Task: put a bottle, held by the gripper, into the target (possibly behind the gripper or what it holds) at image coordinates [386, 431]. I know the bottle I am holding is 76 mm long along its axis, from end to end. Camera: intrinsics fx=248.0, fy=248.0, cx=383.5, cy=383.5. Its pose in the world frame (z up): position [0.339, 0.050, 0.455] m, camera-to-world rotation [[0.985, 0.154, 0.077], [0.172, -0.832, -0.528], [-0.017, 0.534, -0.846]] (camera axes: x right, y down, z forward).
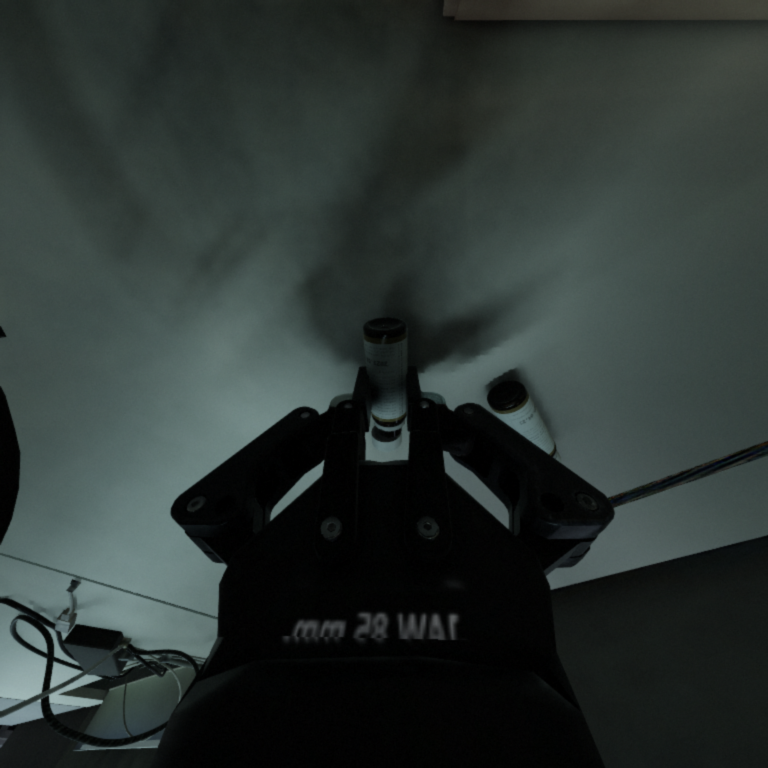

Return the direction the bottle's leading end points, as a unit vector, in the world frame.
[0.22, -0.98, -0.02]
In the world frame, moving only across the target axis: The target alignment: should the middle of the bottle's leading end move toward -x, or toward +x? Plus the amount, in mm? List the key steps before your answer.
Move to the right ≈ -2.6 mm, along [0.98, 0.22, -0.04]
Move away from the viewer ≈ 1.9 mm, along [-0.04, -0.01, -1.00]
x: -2.6 × 0.98 + 1.9 × -0.04 = -2.6 mm
=> -x, 2.6 mm
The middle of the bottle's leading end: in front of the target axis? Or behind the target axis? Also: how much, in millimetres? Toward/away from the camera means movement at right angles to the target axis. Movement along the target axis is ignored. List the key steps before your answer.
Leading end at (390, 429), target at (386, 431)
Gap along the axis ≈ 3.4 mm
Pushed straight in, it lands at (390, 433)
Its miss has a component of 1.9 px toward the viewer
Scale that way ≈ 0.99 px/mm
Offset = 1.9 / 0.99 = 1.9 mm
=> in front, 1.9 mm
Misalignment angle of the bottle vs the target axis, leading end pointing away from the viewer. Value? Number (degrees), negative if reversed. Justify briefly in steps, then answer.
If it were straight, the bottle would be seen about 47° from end-on
It's seen about 46° from end-on
Its back end leans 47 - 46 = 1° toward the viewer, so its leading end points away from the viewer
=> 1
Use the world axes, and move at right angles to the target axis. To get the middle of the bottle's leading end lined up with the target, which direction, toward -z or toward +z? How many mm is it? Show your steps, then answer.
Move to the right ≈ -2.6 mm, along [0.98, 0.22, -0.04]
Move away from the viewer ≈ 1.9 mm, along [-0.04, -0.01, -1.00]
z: -2.6 × -0.04 + 1.9 × -1.0 = -1.8 mm
=> -z, 1.8 mm
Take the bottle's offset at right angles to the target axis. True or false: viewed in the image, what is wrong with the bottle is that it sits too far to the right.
True
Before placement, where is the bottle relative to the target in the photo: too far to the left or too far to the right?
It's too far to the right.
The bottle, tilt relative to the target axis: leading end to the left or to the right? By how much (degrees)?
0 degrees
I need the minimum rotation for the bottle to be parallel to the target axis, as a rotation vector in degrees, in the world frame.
[-1, 0, 0]
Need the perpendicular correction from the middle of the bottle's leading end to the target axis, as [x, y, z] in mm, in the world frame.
[-2.6, -0.6, -1.8]
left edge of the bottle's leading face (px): (378, 430)
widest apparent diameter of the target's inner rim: 25 px
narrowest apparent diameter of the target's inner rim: 17 px
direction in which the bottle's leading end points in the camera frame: [0.05, 0.83, 0.55]
